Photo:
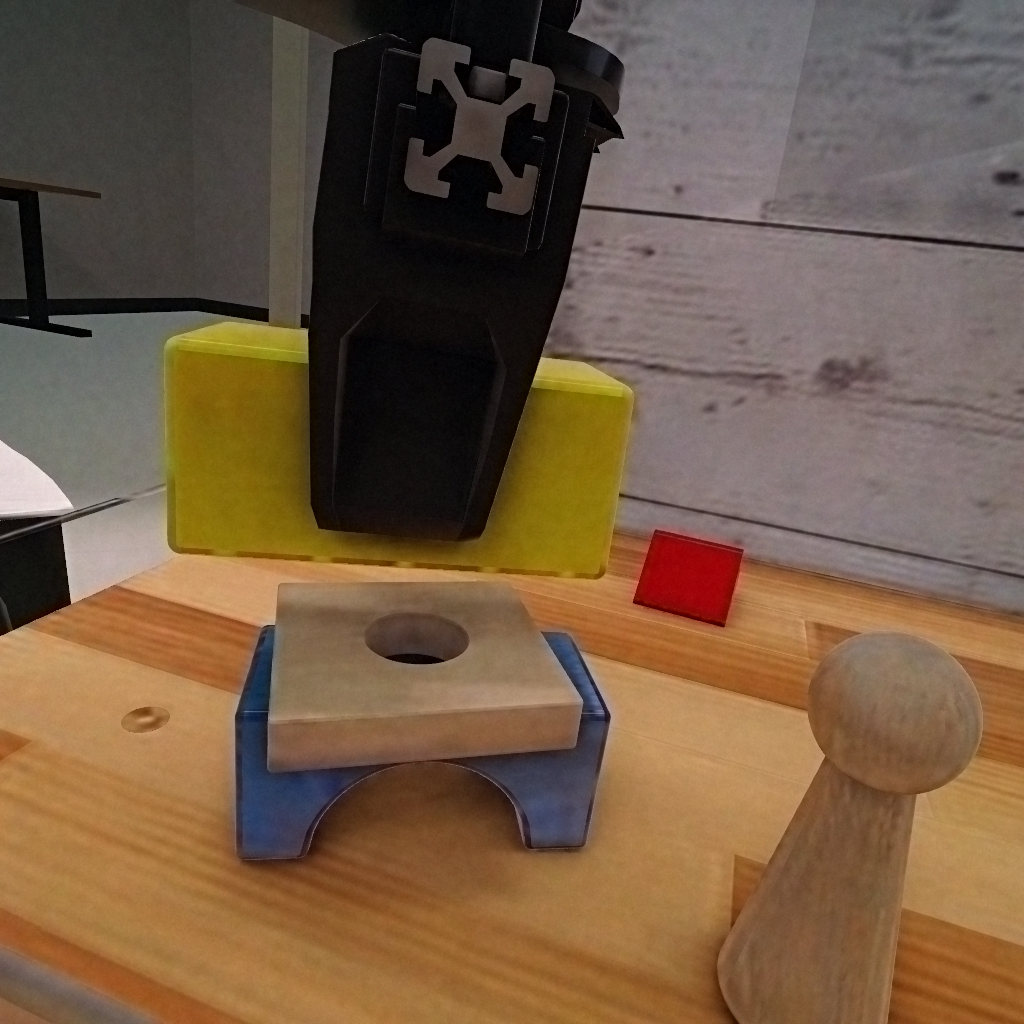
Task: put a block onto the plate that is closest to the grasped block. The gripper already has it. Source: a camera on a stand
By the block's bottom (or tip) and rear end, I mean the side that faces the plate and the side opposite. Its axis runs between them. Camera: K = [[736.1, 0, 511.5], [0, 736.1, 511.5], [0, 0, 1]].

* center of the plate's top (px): (414, 635)
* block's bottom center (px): (398, 536)
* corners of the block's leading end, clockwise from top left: (217, 494), (568, 521), (607, 584), (164, 556)
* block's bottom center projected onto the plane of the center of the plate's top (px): (391, 638)
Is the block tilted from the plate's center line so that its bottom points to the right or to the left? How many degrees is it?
1° left
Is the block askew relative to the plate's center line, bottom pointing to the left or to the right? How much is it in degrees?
1° left
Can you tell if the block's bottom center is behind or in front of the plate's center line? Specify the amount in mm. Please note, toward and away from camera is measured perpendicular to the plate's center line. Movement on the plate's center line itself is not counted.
1.7 mm in front
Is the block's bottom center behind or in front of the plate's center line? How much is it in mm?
1.7 mm in front
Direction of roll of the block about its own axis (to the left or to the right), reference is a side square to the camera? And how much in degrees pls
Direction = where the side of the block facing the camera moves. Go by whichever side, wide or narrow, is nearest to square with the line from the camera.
1° right
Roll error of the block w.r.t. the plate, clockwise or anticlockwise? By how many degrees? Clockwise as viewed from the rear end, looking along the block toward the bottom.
8° clockwise
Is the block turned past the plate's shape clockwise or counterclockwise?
clockwise
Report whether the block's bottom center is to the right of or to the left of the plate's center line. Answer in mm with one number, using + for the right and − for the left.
-3.8
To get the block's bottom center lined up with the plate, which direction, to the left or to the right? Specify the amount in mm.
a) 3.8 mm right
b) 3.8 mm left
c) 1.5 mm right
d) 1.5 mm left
a
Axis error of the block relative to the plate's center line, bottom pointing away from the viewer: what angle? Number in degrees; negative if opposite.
-1
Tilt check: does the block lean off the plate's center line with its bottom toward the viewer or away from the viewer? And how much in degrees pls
1° toward
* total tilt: 1°
